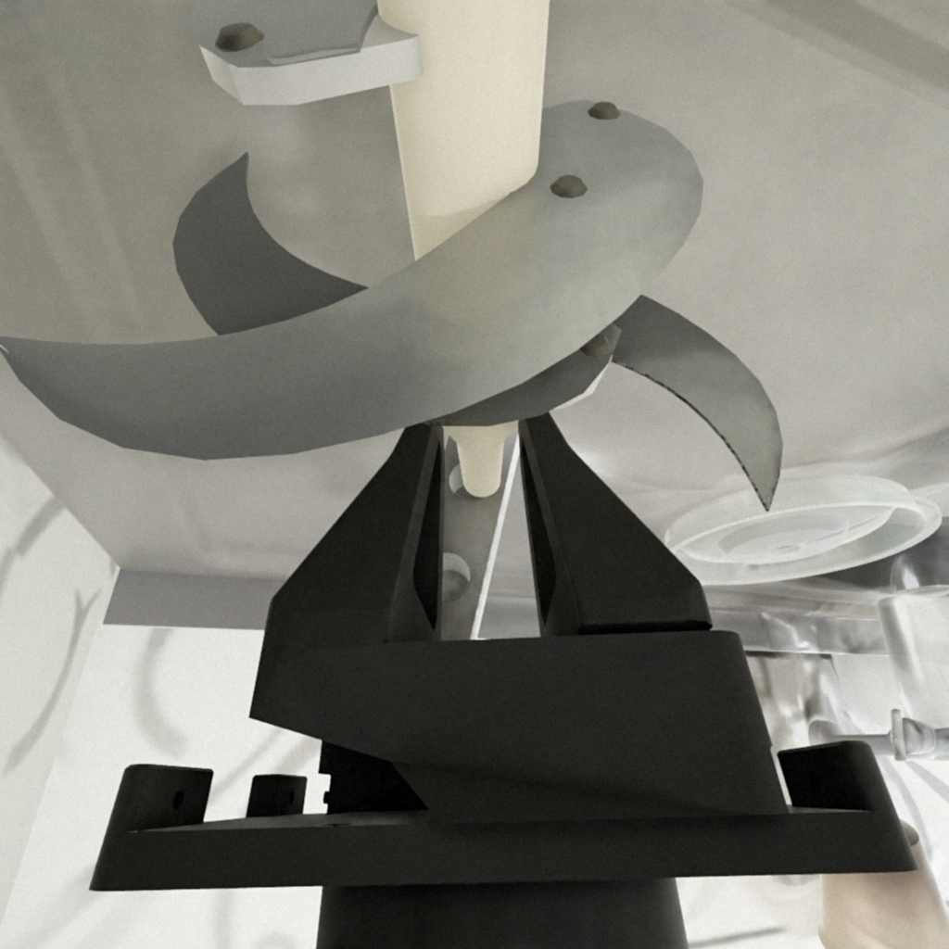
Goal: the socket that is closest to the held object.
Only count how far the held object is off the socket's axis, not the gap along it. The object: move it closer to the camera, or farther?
Farther

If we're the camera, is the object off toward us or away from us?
toward us

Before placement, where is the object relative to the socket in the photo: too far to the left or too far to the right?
It's too far to the right.

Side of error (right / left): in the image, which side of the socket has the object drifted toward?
Right

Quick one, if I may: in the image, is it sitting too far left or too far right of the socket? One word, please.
right

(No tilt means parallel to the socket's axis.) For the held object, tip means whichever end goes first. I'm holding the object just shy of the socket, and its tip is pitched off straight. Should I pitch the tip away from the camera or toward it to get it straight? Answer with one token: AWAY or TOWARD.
AWAY

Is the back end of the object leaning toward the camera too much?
No
